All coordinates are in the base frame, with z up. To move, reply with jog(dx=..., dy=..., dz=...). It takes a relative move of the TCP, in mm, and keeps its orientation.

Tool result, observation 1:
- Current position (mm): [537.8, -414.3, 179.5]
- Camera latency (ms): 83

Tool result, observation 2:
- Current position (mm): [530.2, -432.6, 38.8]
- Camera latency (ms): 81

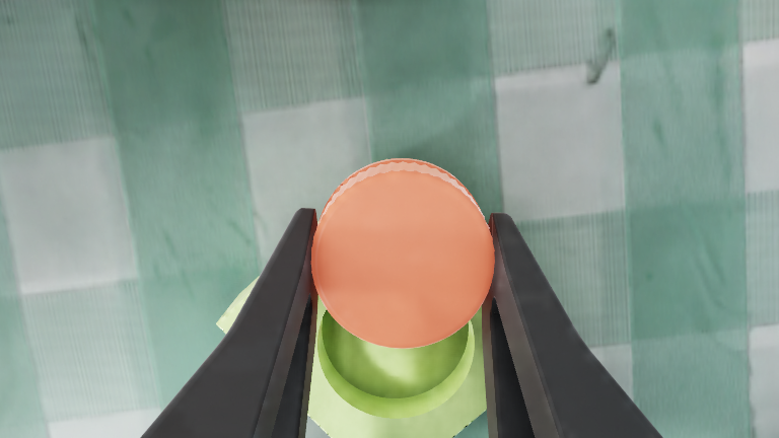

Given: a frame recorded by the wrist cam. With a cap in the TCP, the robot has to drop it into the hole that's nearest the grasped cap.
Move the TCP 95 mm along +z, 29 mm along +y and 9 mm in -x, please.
jog(dx=-9.0, dy=29.0, dz=95.0)

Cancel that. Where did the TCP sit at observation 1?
[537.8, -414.3, 179.5]

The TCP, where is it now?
[530.2, -432.6, 38.8]
